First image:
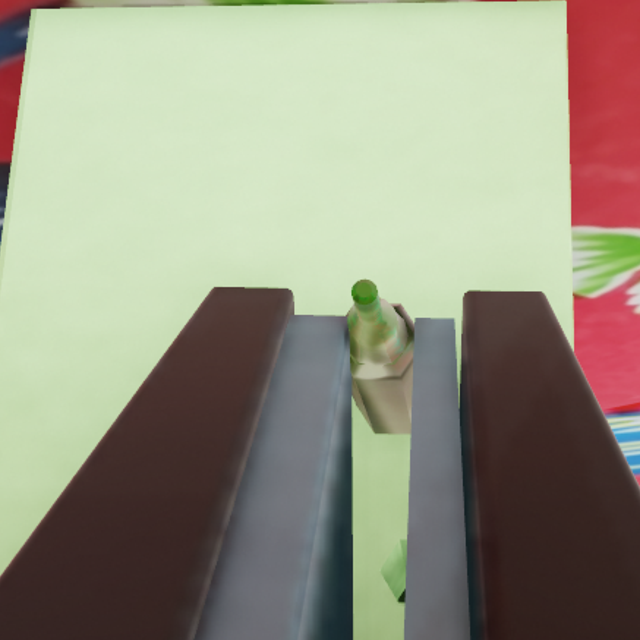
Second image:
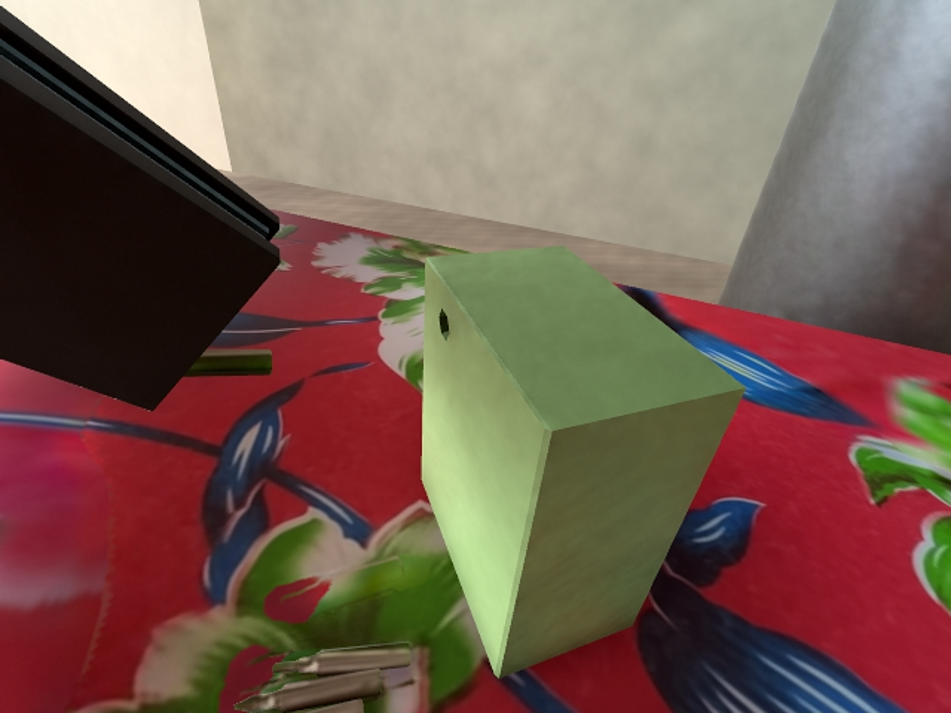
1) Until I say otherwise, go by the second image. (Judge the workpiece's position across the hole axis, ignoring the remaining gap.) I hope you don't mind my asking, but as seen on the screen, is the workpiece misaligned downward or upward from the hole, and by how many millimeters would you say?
Downward, 2.4 mm
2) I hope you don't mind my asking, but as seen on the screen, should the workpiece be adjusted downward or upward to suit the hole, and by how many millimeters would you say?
Upward, 2.4 mm
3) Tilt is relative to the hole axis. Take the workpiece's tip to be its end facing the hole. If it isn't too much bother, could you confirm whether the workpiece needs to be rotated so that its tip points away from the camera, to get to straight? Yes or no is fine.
No
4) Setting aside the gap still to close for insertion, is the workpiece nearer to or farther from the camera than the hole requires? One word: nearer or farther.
farther
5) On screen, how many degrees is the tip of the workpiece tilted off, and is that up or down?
8°, down
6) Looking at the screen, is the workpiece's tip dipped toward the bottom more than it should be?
Yes
